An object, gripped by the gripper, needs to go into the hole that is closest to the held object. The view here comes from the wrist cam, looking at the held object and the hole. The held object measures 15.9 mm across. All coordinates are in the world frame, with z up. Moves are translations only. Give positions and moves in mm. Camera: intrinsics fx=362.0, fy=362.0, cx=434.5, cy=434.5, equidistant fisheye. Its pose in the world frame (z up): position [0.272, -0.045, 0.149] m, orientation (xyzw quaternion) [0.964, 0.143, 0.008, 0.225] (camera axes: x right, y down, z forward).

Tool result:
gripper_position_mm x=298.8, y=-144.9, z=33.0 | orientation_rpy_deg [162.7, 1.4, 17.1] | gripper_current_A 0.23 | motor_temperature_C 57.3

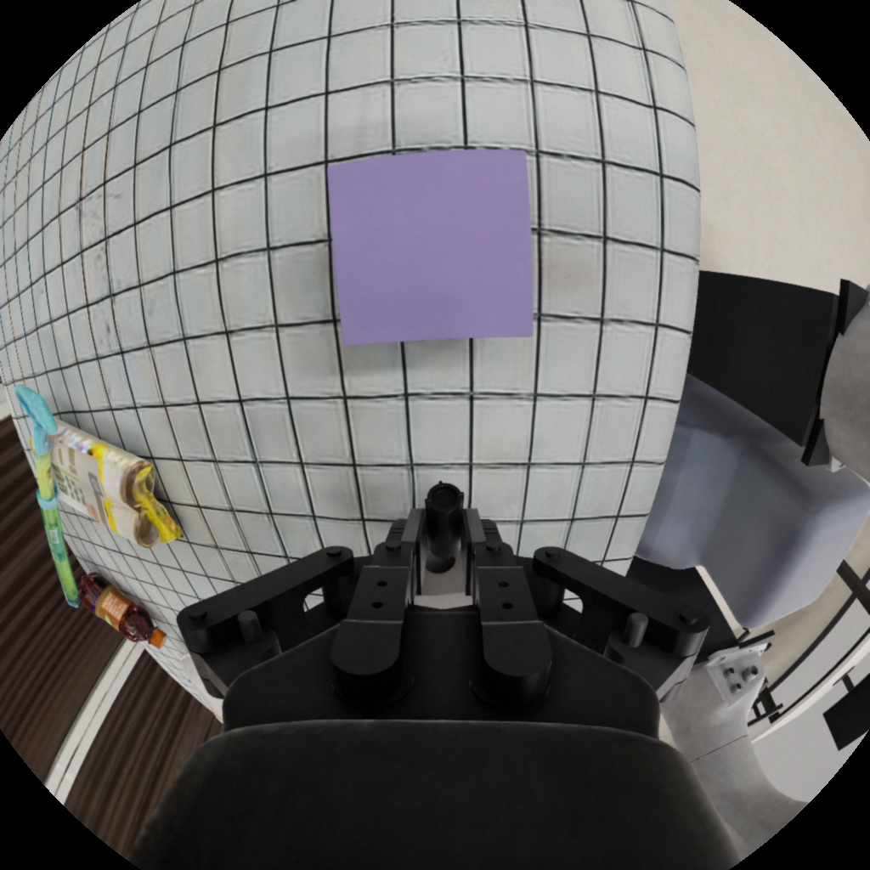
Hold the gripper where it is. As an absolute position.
x=298.8, y=-144.9, z=33.0
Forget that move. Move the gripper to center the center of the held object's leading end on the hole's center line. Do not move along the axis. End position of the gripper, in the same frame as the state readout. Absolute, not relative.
x=294.3, y=-145.8, z=31.2
